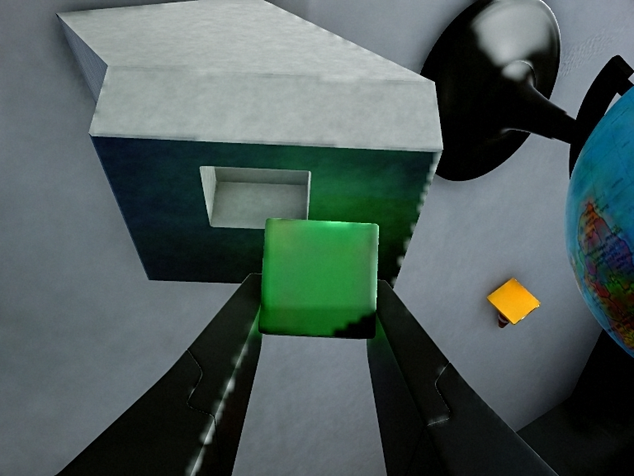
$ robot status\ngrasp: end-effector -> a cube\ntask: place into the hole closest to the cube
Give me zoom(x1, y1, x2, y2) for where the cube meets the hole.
zoom(130, 96, 510, 476)
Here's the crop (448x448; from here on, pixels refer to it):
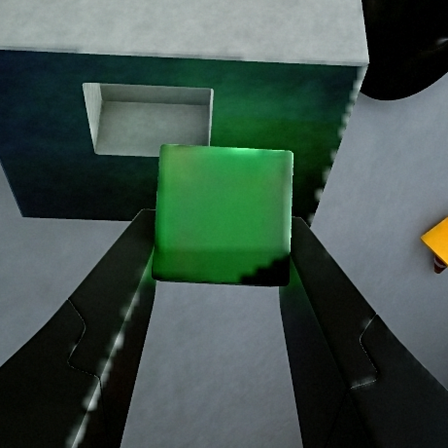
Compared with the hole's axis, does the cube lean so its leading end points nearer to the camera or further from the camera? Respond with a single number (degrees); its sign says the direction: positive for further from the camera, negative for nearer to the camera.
-22
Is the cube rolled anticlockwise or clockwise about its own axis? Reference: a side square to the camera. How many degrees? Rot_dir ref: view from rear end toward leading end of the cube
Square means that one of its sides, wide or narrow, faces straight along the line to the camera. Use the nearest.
2° clockwise
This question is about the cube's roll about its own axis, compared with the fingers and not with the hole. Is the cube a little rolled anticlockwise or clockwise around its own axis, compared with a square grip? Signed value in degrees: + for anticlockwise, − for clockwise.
0
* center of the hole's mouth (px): (150, 123)
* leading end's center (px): (224, 159)
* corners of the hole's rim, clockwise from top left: (81, 82), (214, 88), (208, 158), (94, 154)
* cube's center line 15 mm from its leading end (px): (221, 227)
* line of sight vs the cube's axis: 79°
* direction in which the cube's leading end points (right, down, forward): [0.05, -0.98, 0.18]
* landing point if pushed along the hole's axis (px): (224, 125)
